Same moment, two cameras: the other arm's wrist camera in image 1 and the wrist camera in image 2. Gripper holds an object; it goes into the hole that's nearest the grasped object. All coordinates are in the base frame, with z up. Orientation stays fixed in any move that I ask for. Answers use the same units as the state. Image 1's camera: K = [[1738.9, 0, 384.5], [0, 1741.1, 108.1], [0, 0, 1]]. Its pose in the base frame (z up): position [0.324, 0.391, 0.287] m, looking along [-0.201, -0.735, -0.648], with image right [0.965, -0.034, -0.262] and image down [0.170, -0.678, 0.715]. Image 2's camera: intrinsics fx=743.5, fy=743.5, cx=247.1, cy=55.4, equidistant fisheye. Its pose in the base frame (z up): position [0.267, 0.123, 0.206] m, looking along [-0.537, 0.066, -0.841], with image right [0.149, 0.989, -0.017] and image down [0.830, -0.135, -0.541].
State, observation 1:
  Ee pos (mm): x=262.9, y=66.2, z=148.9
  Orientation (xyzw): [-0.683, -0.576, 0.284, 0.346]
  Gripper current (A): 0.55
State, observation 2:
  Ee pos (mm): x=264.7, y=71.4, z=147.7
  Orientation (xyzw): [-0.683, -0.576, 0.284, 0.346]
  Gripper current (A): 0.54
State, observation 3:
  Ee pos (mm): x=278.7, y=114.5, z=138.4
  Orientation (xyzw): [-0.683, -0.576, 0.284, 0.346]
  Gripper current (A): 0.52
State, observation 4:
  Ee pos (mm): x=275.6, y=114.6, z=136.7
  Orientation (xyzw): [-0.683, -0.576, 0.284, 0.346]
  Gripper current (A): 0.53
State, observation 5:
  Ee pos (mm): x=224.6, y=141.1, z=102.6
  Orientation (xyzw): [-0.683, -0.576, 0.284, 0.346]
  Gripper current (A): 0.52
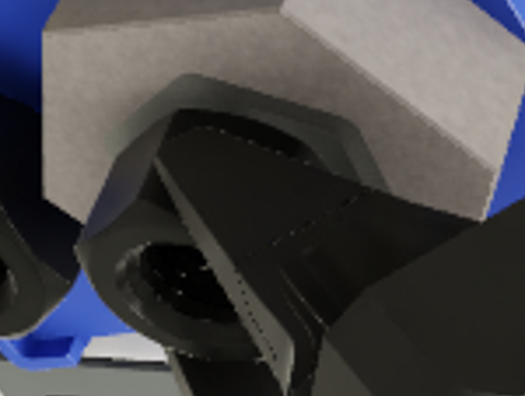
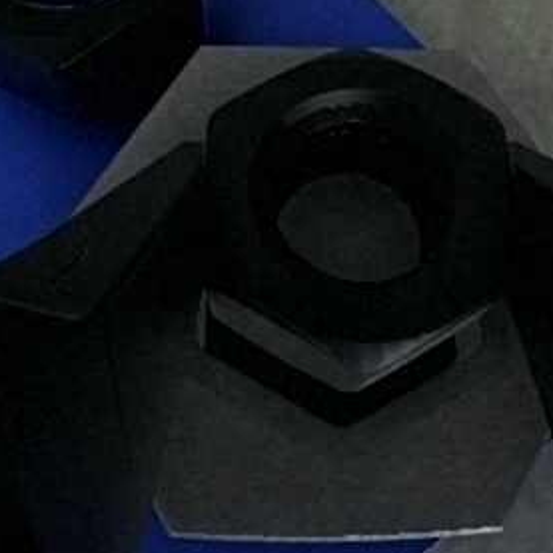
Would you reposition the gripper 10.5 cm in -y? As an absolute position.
x=224.6, y=36.1, z=102.6
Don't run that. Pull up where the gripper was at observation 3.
x=278.7, y=114.5, z=138.4
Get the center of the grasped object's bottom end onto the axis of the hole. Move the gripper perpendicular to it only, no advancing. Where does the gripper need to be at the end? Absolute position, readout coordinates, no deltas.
x=227.8, y=139.8, z=102.6
